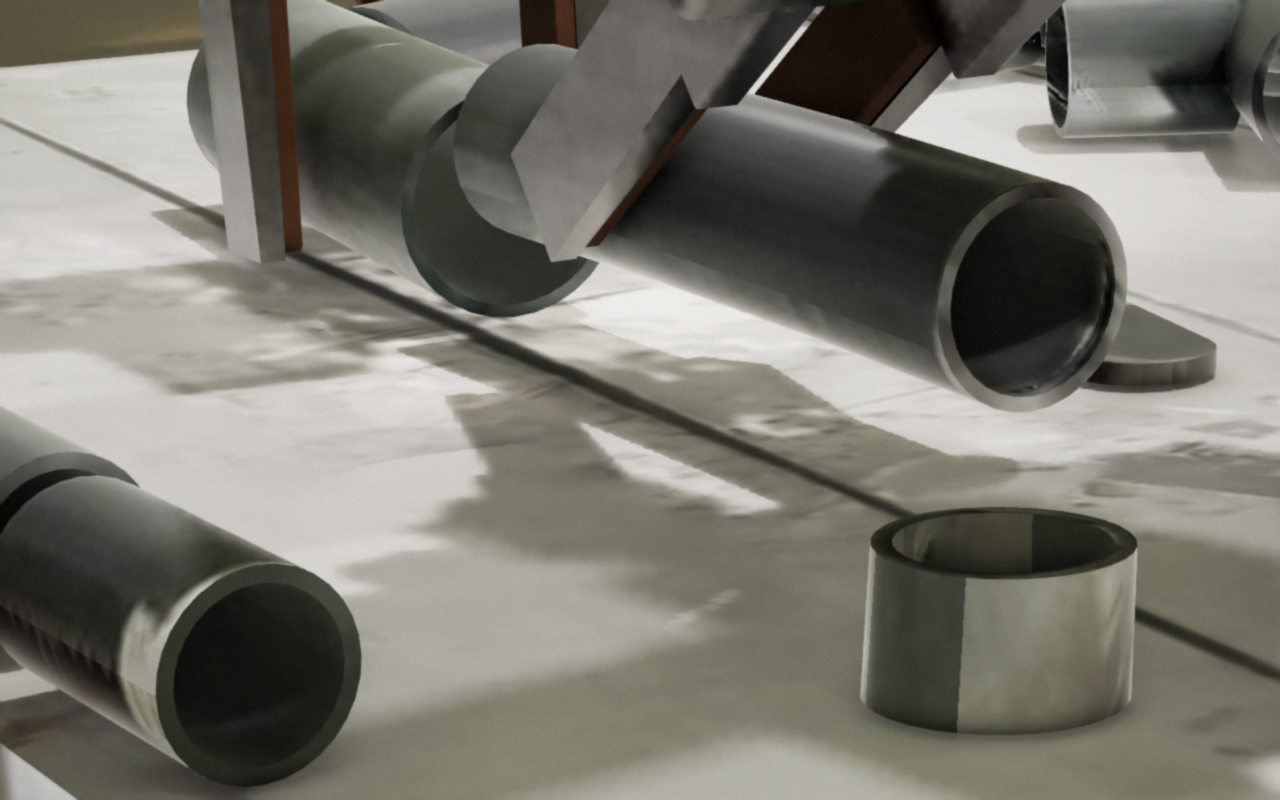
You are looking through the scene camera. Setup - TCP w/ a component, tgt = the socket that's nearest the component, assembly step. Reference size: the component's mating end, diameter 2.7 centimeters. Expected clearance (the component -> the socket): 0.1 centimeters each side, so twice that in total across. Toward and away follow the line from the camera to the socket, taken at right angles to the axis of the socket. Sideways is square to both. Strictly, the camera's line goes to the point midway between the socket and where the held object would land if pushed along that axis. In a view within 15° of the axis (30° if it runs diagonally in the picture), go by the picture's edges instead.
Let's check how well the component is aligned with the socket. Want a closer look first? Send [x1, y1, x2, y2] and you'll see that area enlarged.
[320, 0, 1020, 700]
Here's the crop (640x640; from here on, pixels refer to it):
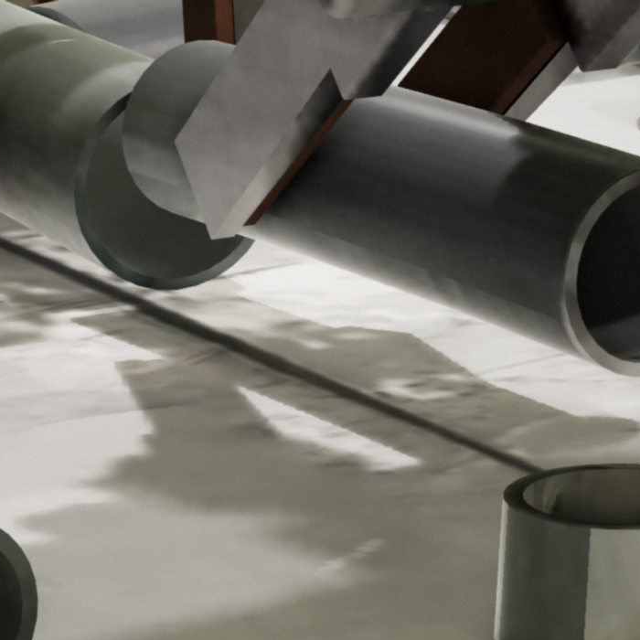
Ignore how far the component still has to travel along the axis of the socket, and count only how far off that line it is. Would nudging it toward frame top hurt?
Yes
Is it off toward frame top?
Yes
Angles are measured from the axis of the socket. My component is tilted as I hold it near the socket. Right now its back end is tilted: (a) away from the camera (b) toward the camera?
a
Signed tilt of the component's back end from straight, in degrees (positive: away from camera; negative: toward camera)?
+7°
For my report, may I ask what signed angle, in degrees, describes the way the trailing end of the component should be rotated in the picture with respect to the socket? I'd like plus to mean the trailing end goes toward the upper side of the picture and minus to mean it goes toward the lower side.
-4°
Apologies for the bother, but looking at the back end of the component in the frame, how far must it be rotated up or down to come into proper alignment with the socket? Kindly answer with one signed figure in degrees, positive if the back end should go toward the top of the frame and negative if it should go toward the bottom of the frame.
-4°
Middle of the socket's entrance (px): [174, 183]
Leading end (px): [200, 128]
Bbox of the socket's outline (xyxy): [85, 88, 263, 276]
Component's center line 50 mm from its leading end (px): [374, 183]
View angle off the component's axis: 31°
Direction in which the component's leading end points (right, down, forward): [-0.51, -0.21, 0.83]
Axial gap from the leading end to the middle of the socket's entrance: 0.28 cm
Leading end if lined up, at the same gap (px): [181, 187]
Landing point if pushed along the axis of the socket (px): [193, 124]
